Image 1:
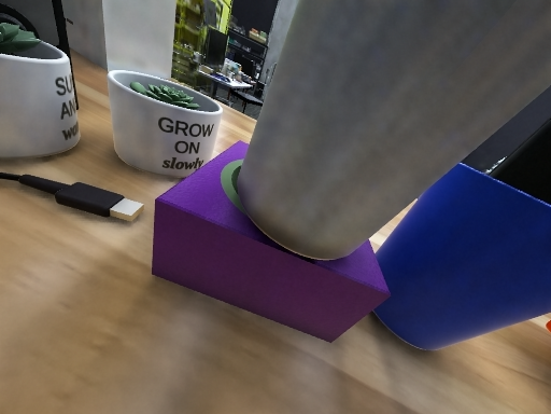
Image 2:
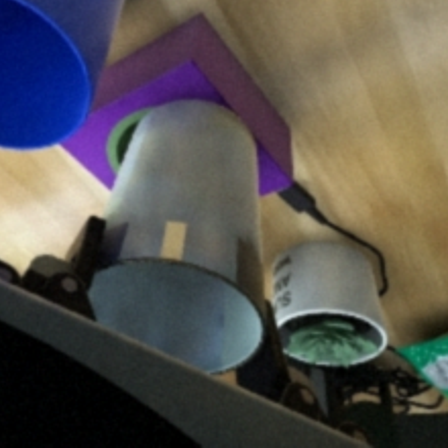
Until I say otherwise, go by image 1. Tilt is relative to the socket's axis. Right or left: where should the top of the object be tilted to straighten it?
left
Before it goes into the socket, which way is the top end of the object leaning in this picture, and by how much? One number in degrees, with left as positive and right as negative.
-4°
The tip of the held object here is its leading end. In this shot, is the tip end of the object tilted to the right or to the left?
It's tilted to the left.
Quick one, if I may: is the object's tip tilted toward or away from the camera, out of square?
Away
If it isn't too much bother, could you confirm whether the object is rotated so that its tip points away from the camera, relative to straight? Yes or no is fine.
Yes
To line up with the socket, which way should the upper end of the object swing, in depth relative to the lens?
Away from the lens
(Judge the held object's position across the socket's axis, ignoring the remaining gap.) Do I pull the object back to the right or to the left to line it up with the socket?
left
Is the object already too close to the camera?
Yes
